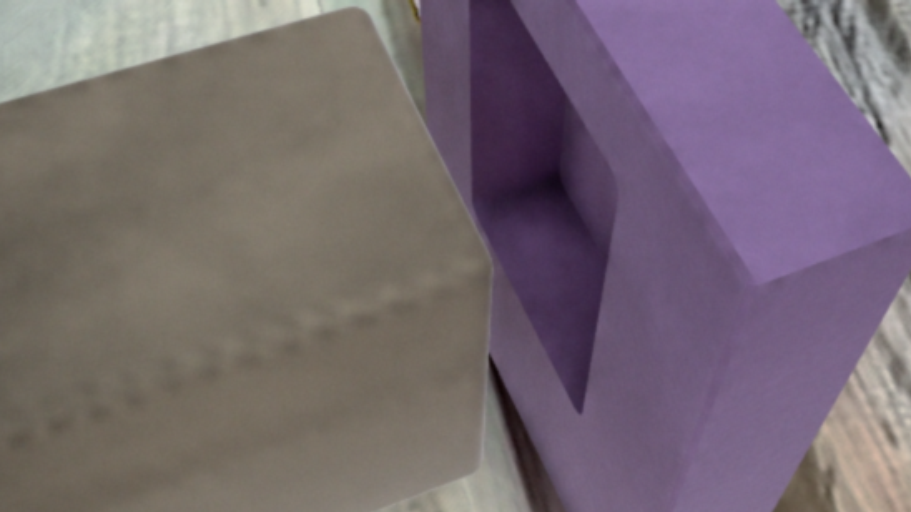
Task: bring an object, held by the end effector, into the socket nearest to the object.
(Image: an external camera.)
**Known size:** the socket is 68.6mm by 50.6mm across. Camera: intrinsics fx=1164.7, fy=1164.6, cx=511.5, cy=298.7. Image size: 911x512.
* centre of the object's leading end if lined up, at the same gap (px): [425, 233]
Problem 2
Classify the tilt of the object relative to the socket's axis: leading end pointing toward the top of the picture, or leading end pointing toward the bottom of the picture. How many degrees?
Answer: 0°
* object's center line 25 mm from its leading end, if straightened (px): [281, 308]
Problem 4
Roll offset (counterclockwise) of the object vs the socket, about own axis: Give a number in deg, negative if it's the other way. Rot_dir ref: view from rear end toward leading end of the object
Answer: -1
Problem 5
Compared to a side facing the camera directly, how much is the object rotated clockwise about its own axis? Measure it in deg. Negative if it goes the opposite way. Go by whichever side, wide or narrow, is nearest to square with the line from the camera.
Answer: -31
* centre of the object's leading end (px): [432, 256]
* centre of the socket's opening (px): [529, 198]
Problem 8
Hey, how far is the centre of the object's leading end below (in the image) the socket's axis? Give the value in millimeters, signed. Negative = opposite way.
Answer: 3.8
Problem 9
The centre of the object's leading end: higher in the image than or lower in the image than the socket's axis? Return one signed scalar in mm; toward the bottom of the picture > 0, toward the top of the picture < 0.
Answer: 3.8
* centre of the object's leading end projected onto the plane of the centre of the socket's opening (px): [536, 220]
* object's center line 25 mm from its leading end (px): [280, 307]
